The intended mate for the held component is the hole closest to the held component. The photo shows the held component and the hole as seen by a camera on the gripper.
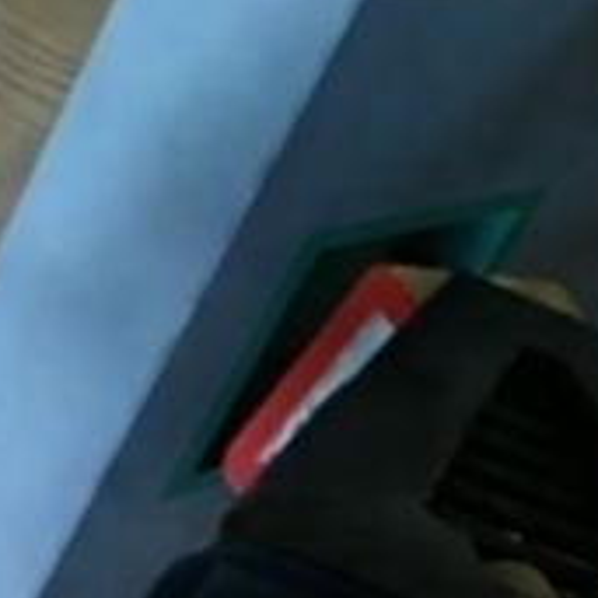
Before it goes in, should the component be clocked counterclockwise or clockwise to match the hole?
counterclockwise
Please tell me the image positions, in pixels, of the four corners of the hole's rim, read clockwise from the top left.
(319,250), (521,208), (399,407), (190,476)
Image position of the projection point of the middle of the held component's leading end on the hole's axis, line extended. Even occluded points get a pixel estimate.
(424,408)
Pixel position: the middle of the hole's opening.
(363,337)
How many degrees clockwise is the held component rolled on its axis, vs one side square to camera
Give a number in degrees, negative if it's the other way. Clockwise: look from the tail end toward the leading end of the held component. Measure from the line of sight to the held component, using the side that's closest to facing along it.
-31
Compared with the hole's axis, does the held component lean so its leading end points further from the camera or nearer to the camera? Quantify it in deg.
6 deg further
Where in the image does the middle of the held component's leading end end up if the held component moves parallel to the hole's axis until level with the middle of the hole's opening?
(328,289)
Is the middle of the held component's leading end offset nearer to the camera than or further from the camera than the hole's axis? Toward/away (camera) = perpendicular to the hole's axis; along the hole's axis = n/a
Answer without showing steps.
nearer
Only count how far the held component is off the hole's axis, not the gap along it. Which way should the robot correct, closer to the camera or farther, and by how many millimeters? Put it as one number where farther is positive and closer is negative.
+16.4 mm
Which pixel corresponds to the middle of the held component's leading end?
(393,363)
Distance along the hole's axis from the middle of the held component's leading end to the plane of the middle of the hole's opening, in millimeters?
12.1 mm
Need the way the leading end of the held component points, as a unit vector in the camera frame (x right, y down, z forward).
[-0.57, -0.61, 0.56]
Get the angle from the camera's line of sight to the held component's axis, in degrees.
62
